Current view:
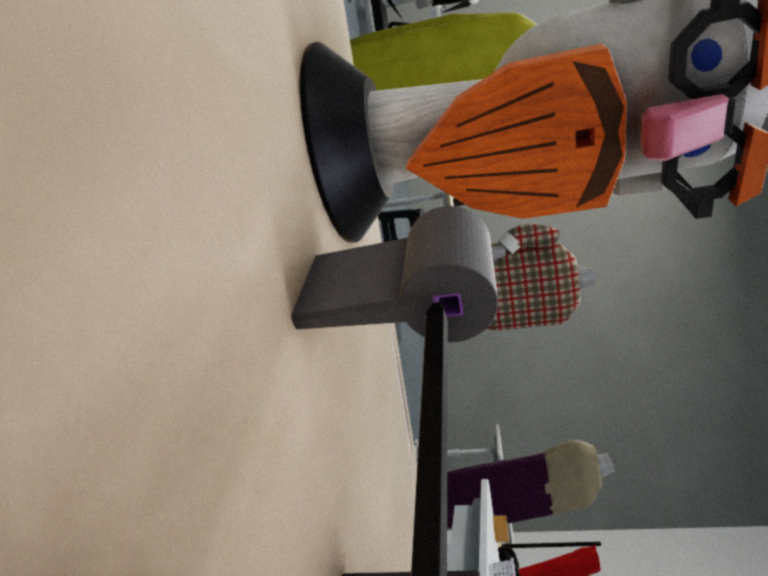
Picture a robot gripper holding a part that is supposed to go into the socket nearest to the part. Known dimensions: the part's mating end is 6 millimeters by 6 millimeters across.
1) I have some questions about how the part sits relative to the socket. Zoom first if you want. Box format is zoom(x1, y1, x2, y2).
zoom(380, 270, 480, 370)
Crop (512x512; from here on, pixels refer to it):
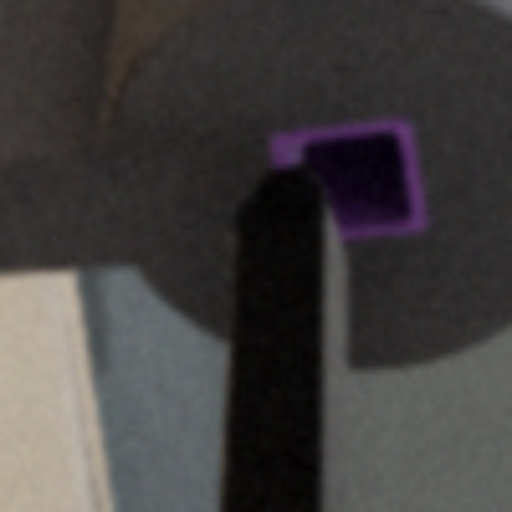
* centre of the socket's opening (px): (349, 183)
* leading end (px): (293, 180)
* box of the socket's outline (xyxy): [284, 130, 413, 233]
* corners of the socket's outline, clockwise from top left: (284, 144), (397, 130), (413, 221), (302, 233)
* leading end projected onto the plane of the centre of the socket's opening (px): (294, 162)
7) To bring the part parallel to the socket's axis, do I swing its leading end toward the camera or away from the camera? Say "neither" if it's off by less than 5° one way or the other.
neither
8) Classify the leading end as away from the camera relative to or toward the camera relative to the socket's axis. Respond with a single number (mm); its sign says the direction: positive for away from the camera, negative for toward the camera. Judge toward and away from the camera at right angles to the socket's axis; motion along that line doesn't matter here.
-1.6
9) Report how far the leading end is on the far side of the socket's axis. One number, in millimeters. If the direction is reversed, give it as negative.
-1.6
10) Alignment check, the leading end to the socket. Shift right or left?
right
